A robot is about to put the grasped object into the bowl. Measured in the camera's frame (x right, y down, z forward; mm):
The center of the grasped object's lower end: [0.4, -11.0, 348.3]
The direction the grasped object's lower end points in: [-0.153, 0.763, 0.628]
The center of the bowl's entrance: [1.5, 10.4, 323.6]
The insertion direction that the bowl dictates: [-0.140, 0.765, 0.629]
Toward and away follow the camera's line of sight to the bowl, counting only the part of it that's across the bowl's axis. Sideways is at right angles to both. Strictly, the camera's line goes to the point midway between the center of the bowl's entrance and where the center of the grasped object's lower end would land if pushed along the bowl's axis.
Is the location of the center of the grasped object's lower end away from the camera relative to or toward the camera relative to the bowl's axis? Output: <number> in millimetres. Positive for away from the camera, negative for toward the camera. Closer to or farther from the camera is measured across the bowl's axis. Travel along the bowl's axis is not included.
32
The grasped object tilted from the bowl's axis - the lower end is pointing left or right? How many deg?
0.8 degrees left
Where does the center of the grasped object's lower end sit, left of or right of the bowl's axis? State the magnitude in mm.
5 mm left
